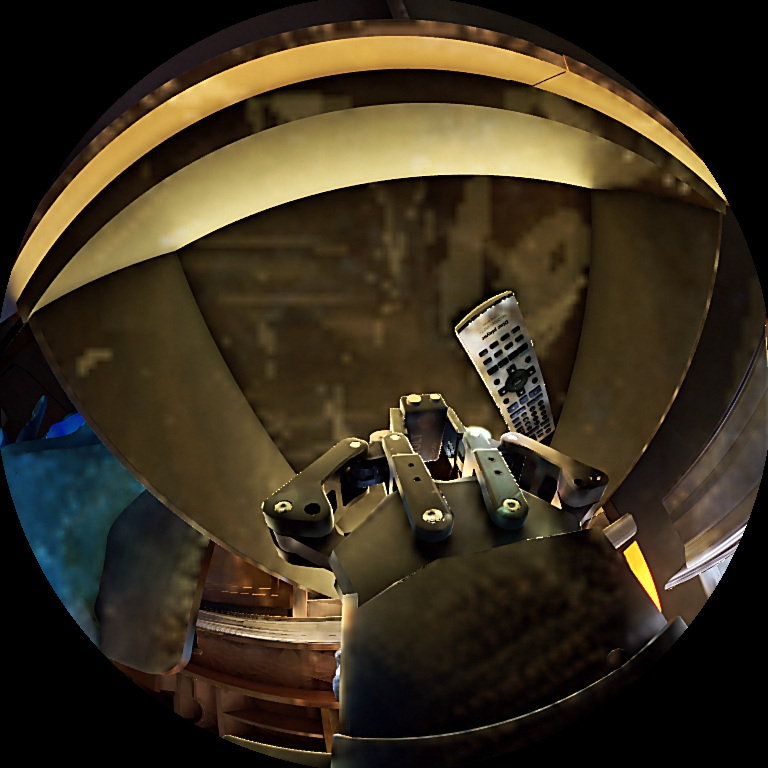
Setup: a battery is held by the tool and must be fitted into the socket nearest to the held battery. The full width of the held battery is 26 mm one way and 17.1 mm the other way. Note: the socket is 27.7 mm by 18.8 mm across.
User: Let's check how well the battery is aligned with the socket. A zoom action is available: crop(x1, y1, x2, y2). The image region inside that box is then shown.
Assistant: crop(330, 390, 470, 530)
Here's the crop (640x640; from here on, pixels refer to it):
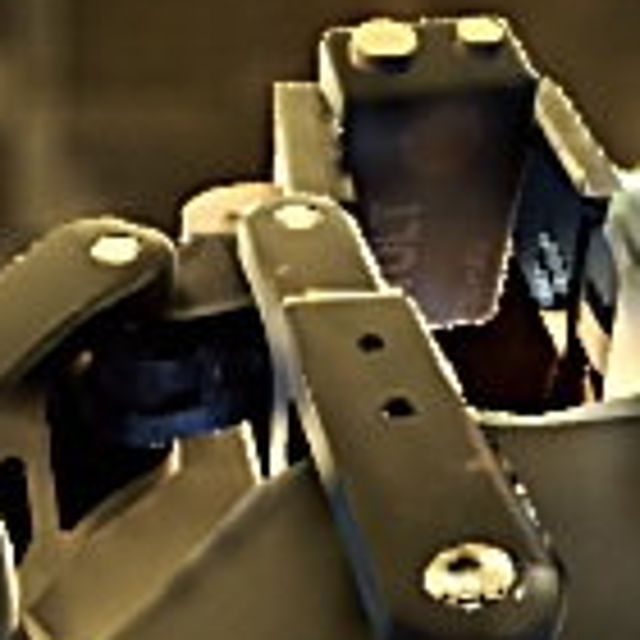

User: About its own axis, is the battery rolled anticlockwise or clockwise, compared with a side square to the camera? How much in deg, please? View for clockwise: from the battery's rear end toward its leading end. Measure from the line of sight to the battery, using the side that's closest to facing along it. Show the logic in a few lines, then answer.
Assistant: Across its leading end, its midline runs from [317, 304] to [481, 284]
Square to the camera, that would run from [316, 284] to [484, 304]
So it's rolled about 19° anticlockwise
Final answer: Anticlockwise, 19°

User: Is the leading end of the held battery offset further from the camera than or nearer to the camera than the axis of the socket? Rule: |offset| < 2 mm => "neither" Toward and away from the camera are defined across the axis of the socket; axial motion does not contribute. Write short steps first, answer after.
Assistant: Leading end at [400, 295], socket at [501, 392]
Gap along the axis ≈ 18.6 mm
Pushed straight in, it lands at [389, 367]
Its miss has a component of 2.6 px further from the camera
Scale that way ≈ 4.89 px/mm
Offset = 2.6 / 4.89 = 0.5 mm
Final answer: neither

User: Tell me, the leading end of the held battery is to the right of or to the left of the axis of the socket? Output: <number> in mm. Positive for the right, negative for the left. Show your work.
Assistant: Leading end at [400, 295], socket at [501, 392]
Gap along the axis ≈ 18.6 mm
Pushed straight in, it lands at [389, 367]
Its miss has a component of 115.7 px to the left
Scale that way ≈ 6.15 px/mm
Offset = 115.7 / 6.15 = 18.8 mm
Final answer: -18.8
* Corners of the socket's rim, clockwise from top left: [406, 358], [564, 336], [599, 425], [432, 452]
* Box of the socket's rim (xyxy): [406, 336, 599, 452]
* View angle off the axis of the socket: 37°
